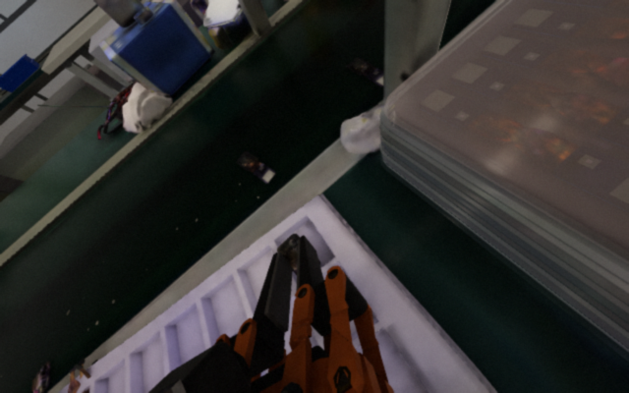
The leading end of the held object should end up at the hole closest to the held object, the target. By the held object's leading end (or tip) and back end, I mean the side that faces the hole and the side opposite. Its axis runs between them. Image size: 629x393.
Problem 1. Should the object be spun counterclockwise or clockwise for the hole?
Clockwise

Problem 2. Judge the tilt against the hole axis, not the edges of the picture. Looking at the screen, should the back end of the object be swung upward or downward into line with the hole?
upward

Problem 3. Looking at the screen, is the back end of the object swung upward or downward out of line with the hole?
downward

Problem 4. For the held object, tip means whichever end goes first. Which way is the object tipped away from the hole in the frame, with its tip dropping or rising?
rising

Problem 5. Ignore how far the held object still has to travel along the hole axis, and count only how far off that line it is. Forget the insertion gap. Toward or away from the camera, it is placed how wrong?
Too much toward the camera

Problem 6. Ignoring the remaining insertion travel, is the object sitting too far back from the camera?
No.

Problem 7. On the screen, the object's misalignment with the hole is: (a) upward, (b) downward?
(b) downward

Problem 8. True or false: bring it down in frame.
False

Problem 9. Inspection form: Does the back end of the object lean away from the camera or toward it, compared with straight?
The back end leans 14° toward the camera.
